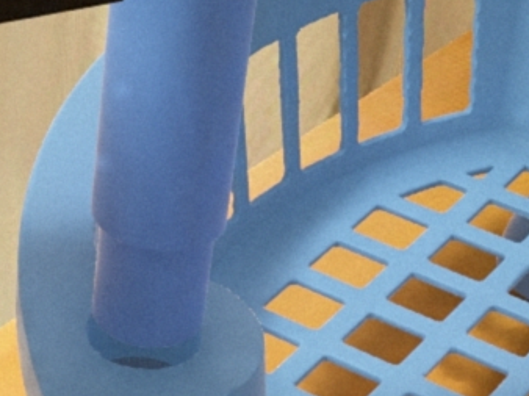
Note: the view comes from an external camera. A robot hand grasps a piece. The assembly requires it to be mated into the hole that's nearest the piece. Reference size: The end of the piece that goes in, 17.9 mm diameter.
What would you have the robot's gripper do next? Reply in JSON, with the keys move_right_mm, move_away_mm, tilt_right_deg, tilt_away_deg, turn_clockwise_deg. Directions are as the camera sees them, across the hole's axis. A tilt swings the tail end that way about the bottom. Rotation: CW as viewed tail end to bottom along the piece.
{"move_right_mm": -0.3, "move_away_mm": 0.2, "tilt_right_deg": -1, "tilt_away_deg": 0, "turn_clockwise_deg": 0}

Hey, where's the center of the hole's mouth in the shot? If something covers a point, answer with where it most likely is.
(144, 332)

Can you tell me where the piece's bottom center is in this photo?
(147, 318)

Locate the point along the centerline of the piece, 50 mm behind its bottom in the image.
(178, 42)

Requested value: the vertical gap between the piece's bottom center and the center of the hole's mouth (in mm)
3.1 mm

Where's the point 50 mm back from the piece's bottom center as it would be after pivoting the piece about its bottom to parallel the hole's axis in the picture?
(170, 43)

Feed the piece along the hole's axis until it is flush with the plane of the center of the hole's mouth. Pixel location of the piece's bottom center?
(146, 333)
